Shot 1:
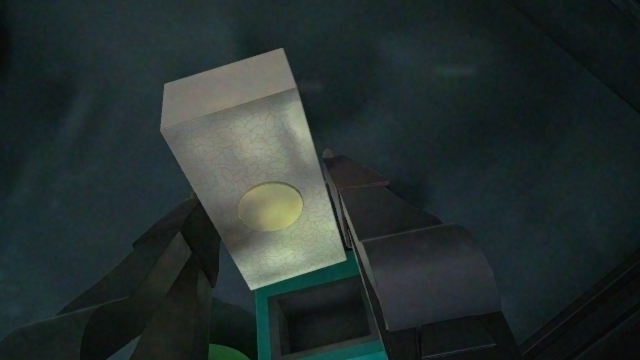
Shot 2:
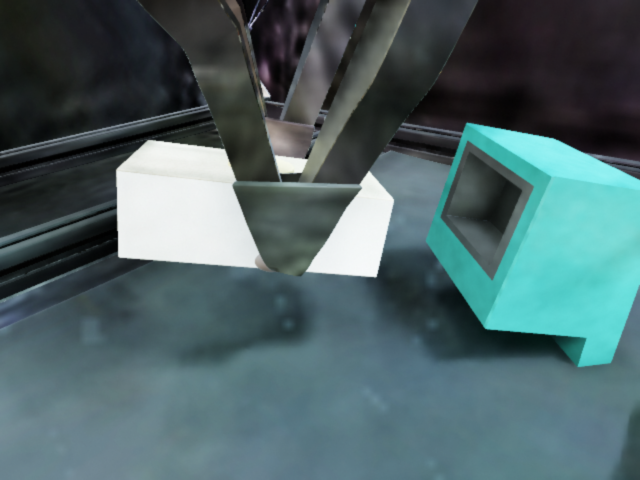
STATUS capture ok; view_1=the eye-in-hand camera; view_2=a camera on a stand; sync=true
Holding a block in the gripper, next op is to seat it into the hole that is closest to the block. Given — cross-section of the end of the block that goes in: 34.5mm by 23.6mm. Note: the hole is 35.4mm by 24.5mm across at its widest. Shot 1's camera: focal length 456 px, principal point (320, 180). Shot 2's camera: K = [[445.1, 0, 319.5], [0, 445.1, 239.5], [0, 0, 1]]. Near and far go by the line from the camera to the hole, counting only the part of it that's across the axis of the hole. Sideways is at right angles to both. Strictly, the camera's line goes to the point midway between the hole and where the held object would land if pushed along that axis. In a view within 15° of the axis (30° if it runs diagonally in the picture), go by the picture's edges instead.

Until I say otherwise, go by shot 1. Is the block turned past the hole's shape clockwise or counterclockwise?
counterclockwise

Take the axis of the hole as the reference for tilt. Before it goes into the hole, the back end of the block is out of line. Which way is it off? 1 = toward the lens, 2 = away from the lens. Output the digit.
2

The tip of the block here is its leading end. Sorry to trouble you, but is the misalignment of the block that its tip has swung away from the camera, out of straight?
No

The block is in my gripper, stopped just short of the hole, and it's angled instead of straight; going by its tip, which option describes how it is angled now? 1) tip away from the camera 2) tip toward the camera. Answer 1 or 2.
2

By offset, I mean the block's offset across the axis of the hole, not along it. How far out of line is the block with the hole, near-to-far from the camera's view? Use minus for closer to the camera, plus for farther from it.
+9 mm

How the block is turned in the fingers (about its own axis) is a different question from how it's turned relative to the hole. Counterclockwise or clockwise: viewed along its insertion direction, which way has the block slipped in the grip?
It has slipped counterclockwise in the grip.

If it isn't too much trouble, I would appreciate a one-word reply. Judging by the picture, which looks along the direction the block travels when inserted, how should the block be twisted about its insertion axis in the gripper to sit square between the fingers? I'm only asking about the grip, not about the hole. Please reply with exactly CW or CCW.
CW
